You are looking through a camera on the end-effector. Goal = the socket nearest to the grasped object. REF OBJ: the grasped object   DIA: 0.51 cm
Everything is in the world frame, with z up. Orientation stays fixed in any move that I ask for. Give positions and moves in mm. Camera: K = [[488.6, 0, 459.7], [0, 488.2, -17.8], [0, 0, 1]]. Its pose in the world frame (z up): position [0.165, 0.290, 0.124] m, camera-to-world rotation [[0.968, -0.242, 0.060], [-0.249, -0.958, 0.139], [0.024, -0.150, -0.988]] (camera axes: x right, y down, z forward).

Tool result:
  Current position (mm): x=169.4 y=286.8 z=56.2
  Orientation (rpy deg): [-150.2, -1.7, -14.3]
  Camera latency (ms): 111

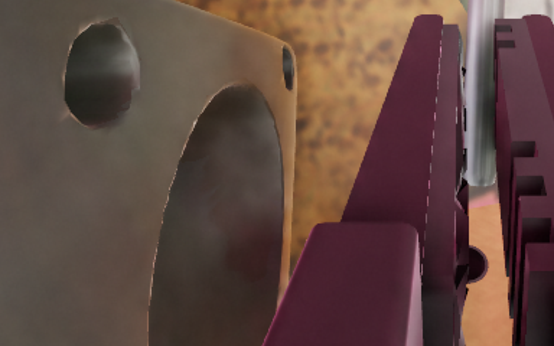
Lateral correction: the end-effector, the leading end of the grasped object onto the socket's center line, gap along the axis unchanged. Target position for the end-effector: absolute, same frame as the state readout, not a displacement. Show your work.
Now at x=169.4 y=286.8 z=56.2
Move by x=0.3 y=1.5 z=-2.9
x: 169.4 + 0.3 = 169.7
y: 286.8 + 1.5 = 288.3
z: 56.2 - 2.9 = 53.3
Final answer: x=169.7 y=288.3 z=53.3
